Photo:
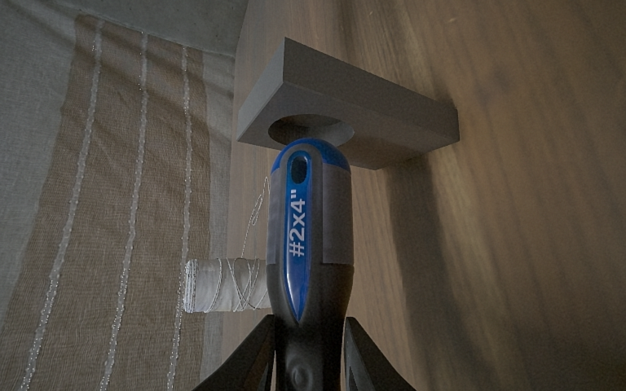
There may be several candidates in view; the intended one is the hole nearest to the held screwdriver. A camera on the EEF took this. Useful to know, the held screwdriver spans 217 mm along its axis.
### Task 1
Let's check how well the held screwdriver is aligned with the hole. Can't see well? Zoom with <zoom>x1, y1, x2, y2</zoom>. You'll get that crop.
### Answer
<zoom>90, 1, 480, 391</zoom>
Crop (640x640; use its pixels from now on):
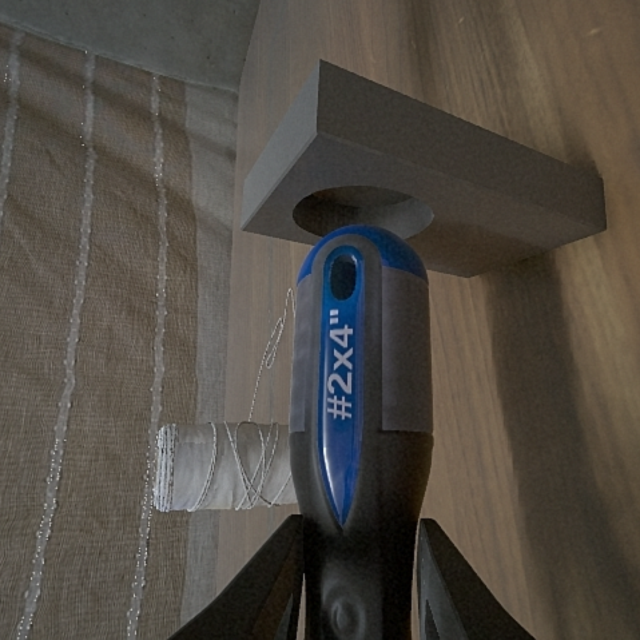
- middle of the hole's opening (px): [362, 219]
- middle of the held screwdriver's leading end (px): [362, 234]
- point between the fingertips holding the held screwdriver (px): [361, 539]
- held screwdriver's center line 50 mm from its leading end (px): [360, 424]
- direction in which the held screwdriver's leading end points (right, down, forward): [0.01, -0.95, 0.31]
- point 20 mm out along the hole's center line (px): [360, 289]
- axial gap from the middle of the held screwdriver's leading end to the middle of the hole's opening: 5.4 mm
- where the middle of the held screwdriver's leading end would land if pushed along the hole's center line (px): [363, 216]
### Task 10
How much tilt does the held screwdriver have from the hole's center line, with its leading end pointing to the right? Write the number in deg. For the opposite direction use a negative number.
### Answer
-0.8
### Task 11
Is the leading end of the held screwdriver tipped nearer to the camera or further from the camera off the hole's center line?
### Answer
further
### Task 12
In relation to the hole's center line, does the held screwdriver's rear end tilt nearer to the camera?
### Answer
yes
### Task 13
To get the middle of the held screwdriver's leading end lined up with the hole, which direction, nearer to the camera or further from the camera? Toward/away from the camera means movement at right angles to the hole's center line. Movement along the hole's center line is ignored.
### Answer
further
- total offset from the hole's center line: 2.1 mm
